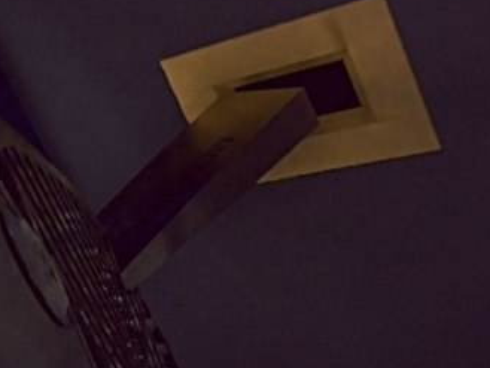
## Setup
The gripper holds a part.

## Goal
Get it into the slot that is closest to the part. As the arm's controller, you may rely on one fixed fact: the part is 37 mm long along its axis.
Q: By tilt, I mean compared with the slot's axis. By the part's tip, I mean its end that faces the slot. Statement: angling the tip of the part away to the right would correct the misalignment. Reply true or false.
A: false

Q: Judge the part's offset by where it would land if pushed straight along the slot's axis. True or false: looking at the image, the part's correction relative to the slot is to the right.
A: True

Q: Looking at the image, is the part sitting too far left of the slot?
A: Yes

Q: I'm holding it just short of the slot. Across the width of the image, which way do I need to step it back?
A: To the right.

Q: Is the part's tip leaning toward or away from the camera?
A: It's leaning toward the camera.
